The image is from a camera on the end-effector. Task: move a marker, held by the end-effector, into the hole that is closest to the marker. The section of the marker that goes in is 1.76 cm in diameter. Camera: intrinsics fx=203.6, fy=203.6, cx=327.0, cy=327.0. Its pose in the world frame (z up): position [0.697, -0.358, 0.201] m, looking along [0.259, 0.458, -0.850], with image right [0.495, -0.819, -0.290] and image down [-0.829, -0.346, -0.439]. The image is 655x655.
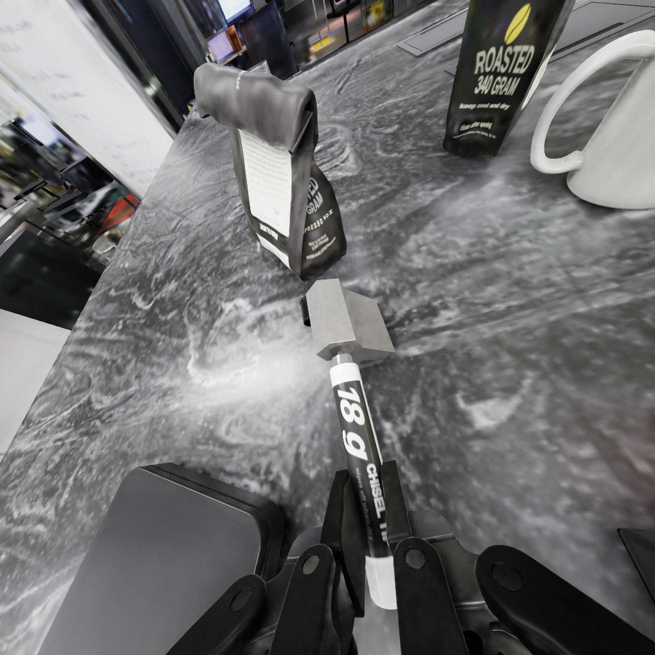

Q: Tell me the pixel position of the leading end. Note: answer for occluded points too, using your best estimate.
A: (339, 351)
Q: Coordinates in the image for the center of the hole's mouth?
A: (340, 351)
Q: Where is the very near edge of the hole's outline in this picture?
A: (338, 345)
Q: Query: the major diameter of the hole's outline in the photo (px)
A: 28 px
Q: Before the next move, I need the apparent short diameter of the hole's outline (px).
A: 11 px
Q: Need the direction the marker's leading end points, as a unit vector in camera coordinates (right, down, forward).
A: [-0.17, -0.85, 0.49]
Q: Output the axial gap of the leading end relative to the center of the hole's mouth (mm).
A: 1.9 mm
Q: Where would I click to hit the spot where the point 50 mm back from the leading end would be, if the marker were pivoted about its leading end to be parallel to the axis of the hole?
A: (360, 439)
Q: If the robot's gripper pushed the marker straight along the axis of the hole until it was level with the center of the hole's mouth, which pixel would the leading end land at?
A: (339, 348)
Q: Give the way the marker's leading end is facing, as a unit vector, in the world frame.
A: [0.75, 0.66, 0.00]
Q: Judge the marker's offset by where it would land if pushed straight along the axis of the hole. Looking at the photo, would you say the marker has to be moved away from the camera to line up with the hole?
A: Yes
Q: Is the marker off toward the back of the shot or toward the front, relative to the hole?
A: Toward the front
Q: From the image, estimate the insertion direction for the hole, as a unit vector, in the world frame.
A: [0.74, 0.67, 0.00]
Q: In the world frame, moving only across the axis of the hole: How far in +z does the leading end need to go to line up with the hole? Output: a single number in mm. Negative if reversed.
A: -4.9
